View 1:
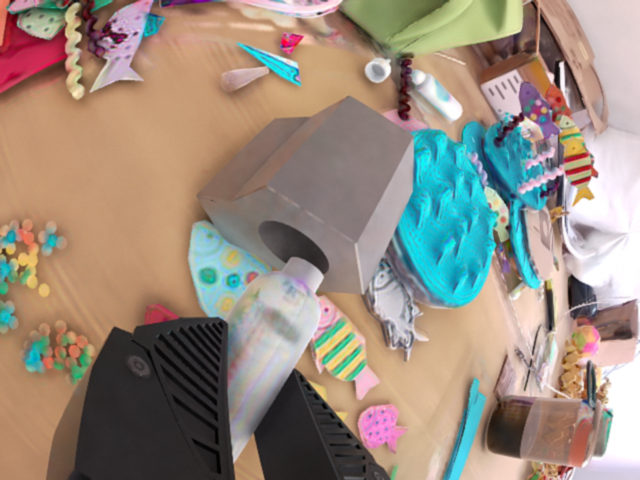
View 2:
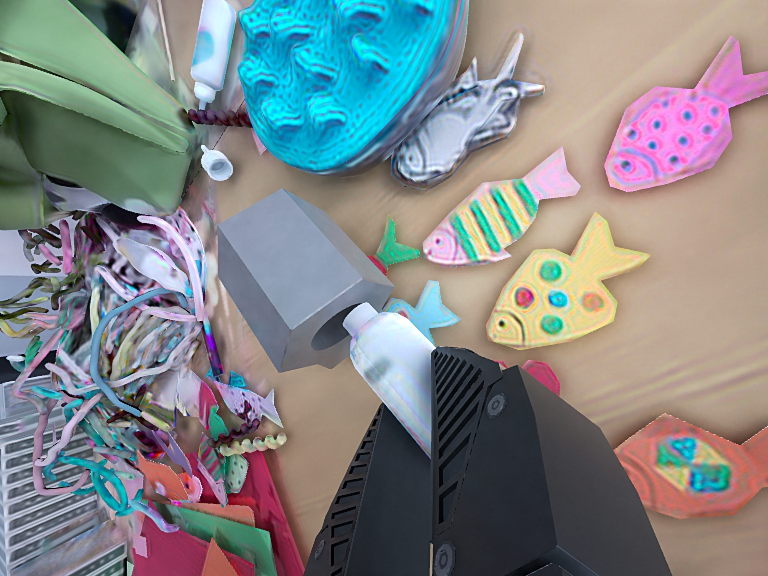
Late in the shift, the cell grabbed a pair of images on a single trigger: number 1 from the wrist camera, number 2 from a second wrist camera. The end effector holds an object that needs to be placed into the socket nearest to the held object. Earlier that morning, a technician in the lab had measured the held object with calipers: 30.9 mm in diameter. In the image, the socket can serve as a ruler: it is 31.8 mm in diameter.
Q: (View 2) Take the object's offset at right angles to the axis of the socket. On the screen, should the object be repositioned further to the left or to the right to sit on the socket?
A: It should be repositioned further to the left.

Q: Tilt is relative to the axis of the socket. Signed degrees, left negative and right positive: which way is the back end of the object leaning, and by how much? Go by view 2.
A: +2°

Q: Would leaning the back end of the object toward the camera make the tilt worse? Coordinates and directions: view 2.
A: No

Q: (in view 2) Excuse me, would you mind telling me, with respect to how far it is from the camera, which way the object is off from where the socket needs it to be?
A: Too near the camera

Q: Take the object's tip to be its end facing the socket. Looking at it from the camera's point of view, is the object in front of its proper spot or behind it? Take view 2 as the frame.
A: front
